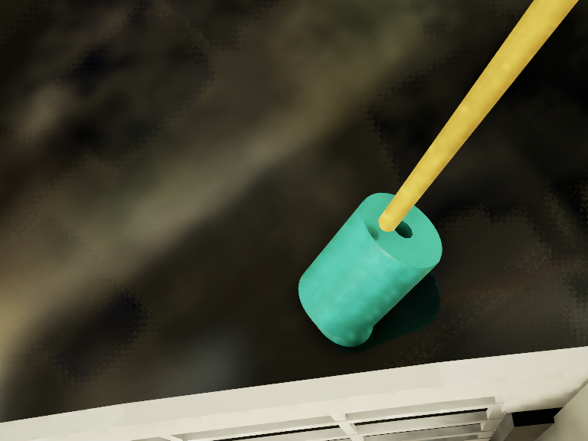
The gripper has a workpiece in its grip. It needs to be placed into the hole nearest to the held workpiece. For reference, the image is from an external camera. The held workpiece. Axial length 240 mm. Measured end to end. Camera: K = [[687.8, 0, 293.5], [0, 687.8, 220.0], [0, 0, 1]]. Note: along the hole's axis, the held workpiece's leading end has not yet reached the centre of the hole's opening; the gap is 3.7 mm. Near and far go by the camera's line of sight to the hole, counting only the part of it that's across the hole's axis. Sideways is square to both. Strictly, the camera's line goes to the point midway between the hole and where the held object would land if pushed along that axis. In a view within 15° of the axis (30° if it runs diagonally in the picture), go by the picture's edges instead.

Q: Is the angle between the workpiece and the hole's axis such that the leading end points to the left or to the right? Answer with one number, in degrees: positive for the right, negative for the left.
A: 3
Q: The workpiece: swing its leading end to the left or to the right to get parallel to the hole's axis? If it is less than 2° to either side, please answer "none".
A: Left
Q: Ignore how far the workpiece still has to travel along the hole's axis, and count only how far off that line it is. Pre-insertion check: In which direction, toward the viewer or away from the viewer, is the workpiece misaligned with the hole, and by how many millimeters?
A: Toward the viewer, 9.4 mm
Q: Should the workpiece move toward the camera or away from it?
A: away
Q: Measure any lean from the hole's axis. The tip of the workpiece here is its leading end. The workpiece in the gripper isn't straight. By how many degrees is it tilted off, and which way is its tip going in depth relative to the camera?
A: 9°, tip away from the camera
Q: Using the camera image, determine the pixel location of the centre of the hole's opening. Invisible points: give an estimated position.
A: (402, 229)
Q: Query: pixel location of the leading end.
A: (385, 225)
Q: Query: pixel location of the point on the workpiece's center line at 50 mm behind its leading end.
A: (500, 73)
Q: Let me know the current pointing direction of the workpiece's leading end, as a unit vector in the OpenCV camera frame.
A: [-0.34, 0.58, 0.74]
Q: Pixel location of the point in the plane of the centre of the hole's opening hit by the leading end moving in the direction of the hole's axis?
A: (377, 235)
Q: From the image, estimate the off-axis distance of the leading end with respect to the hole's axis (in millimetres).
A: 10.1 mm
